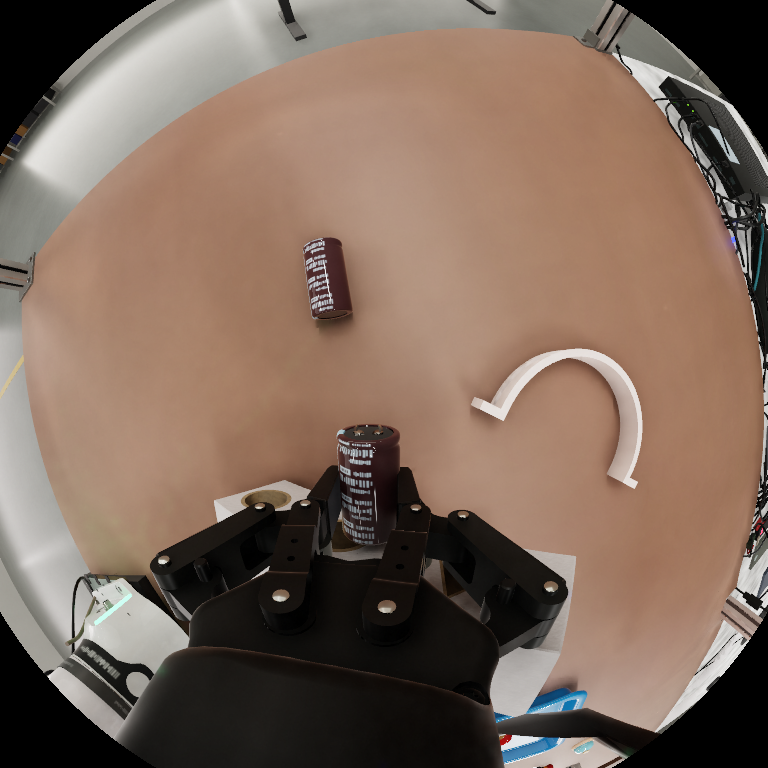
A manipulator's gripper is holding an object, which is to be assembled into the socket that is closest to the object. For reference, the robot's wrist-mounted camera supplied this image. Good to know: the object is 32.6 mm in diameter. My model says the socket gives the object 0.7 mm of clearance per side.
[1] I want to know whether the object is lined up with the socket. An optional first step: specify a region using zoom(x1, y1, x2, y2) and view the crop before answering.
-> zoom(260, 370, 480, 590)
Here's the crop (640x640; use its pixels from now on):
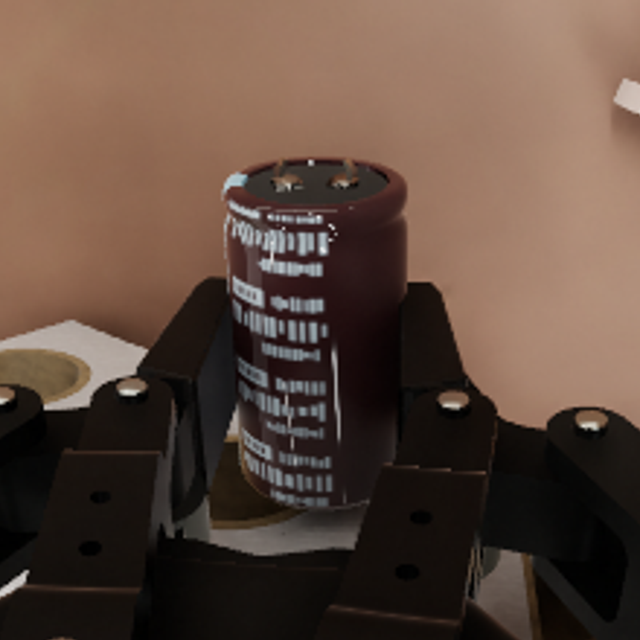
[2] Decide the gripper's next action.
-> Tilt the object's tail end 6 degrees to the far side, pivoting on its leading end. Move the object 18.5 mm left and 6.1 mm to the far side. Then guide it straight in.
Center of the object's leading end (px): (322, 463)
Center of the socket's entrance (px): (232, 478)
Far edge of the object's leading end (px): (317, 421)
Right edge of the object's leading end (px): (403, 458)
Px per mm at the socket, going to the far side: 2.4
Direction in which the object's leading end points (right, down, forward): [0.01, 0.99, 0.15]
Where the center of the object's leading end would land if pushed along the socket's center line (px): (323, 490)
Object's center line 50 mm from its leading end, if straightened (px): (319, 227)
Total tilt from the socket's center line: 6 degrees
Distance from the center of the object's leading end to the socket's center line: 19.5 mm
